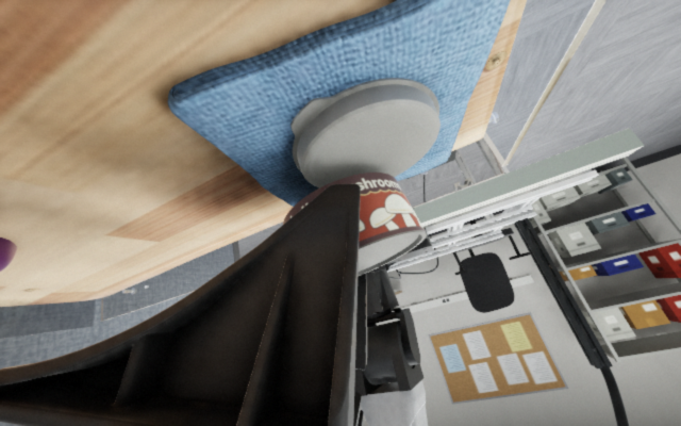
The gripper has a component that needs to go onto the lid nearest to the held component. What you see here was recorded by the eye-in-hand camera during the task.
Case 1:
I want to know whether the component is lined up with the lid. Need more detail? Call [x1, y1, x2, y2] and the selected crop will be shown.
[230, 40, 560, 370]
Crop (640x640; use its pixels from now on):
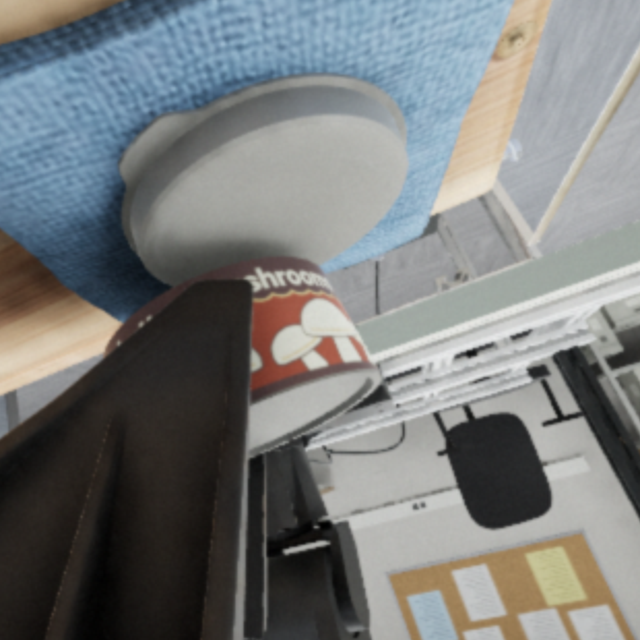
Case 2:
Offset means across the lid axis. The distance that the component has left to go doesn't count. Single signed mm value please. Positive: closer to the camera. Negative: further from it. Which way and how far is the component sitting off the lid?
-26.4
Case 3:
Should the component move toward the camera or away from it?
toward
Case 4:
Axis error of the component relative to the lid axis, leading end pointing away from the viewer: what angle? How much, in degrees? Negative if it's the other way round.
2.3
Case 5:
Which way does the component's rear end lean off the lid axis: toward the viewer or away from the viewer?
Toward
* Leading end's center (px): (218, 331)
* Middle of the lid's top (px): (273, 228)
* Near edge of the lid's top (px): (260, 130)
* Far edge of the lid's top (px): (280, 284)
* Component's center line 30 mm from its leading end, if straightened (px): (248, 437)
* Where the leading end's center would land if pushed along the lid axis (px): (209, 299)
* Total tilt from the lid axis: 7.2 degrees
